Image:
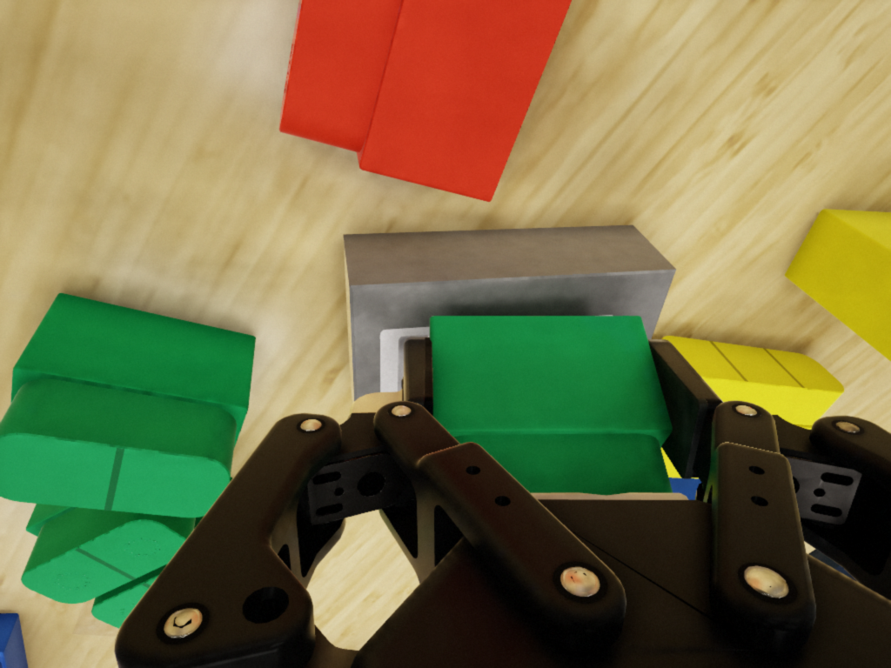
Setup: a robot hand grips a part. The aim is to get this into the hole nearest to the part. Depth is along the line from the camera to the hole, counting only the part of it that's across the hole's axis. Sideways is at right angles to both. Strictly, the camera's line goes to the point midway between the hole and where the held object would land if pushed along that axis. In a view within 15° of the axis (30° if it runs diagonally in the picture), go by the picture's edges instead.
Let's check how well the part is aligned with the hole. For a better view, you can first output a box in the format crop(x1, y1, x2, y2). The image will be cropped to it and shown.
crop(340, 170, 800, 630)
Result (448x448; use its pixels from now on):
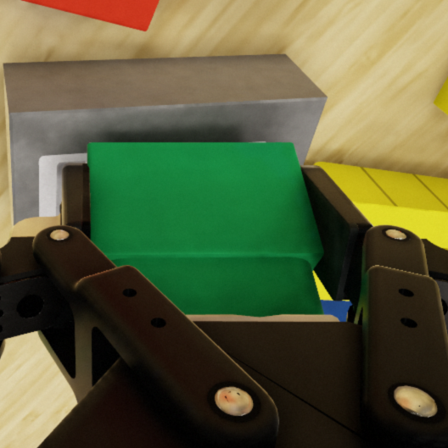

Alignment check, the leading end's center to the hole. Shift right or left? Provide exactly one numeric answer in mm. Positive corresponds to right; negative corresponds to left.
-13.6

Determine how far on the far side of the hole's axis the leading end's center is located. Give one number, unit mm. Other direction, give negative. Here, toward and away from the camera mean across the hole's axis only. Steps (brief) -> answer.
Leading end at (184, 172), hole at (150, 196)
Gap along the axis ≈ 11.1 mm
Pushed straight in, it lands at (174, 152)
Its miss has a component of 31.5 px toward the camera
Scale that way ≈ 2.1 px/mm
Offset = 31.5 / 2.1 = 15.0 mm
So: -15.0

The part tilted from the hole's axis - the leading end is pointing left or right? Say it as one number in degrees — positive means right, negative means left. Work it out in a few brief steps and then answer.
Leading end at (184, 172)
30 mm back along its center line: (195, 255)
If it were straight, that would be at (216, 238)
The difference has a component of 26.0 px left
At about 3.51 px/mm, that's 26.0 / 3.51 = 7.4 mm
Its tail end leans asin(7.4 / 30) = 14° that way, so its leading end points right
So: +14

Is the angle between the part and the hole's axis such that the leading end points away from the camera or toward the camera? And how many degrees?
toward, 11 deg

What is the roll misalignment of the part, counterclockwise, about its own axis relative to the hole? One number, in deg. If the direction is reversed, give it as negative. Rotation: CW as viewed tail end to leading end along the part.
+4

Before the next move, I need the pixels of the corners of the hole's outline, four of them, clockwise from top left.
(56, 162), (250, 149), (229, 224), (55, 241)

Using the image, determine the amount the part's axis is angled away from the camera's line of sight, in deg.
55 deg

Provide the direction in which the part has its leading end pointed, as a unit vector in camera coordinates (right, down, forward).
[-0.02, -0.80, 0.60]

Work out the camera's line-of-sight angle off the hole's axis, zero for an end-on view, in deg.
45 deg

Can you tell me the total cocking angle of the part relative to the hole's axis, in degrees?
18 deg
